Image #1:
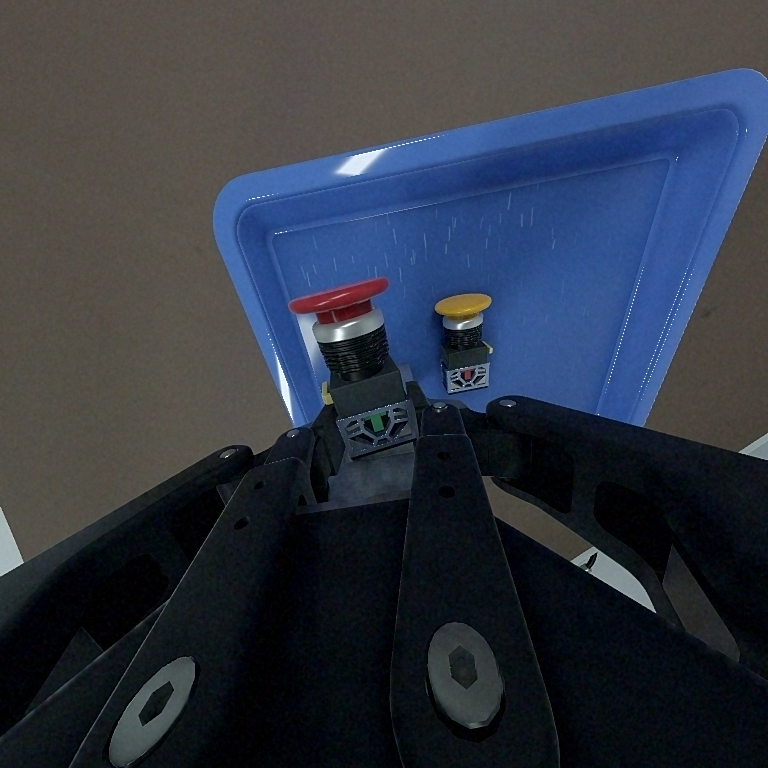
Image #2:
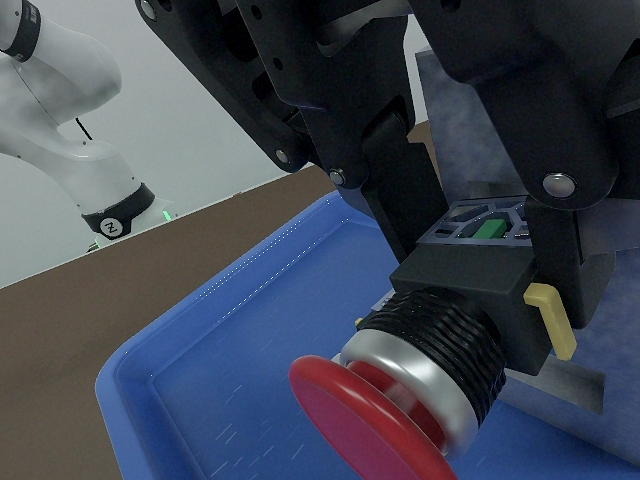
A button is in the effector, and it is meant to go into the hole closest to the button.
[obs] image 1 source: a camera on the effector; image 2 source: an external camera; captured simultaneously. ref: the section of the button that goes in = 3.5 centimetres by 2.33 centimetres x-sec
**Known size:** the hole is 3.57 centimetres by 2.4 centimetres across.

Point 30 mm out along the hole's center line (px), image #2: (483, 289)
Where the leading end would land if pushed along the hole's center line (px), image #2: (527, 226)
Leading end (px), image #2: (526, 227)
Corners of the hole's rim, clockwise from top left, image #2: (467, 180), (615, 188), (610, 268), (477, 243)
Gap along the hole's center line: 0.5 mm
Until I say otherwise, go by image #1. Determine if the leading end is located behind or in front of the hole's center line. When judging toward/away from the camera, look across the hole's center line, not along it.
Behind
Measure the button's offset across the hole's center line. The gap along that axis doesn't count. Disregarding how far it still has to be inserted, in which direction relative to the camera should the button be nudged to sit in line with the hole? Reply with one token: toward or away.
toward
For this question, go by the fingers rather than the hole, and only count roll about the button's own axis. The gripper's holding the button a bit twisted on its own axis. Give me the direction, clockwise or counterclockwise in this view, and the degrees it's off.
Counterclockwise, 8.4°
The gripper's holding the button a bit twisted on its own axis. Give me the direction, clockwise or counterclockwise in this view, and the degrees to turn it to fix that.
Clockwise, 8.4°
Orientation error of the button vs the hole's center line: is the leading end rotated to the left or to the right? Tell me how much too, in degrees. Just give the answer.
0.8 deg right
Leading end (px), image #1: (381, 437)
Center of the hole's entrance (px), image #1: (378, 441)
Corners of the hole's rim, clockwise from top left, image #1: (349, 432), (409, 422), (414, 451), (343, 463)
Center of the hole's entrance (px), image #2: (534, 221)
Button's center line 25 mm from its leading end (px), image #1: (370, 399)
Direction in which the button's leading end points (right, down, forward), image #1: [0.22, 0.86, 0.45]
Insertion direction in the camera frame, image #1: [0.21, 0.88, 0.43]
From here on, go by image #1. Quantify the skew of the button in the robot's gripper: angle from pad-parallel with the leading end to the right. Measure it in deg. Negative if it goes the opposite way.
2.4
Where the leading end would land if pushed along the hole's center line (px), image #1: (382, 438)
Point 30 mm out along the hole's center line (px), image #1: (365, 393)
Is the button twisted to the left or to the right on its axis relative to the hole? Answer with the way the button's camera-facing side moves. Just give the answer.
Right
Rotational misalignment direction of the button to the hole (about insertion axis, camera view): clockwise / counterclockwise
counterclockwise
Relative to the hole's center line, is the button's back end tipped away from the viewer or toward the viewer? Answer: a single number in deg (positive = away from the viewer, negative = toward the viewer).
-1.3
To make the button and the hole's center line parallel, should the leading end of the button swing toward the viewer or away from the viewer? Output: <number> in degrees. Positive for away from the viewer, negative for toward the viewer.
-1.3
